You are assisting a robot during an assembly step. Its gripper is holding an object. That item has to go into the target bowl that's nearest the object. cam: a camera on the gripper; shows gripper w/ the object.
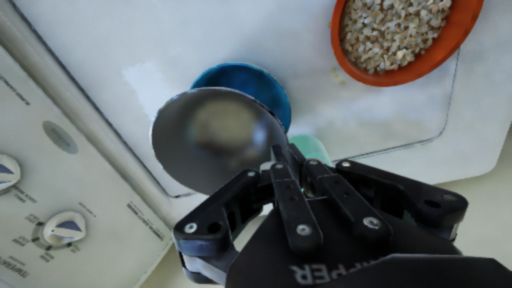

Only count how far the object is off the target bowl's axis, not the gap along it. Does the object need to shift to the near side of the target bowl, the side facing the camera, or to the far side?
near
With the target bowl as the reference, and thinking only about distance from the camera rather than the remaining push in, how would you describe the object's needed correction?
Closer to the camera
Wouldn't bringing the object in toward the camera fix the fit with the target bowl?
Yes
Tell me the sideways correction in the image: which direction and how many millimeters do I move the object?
Right, 8.8 mm
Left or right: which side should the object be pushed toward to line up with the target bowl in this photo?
right
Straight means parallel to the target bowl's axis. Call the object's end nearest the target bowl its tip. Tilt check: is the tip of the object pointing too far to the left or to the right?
left
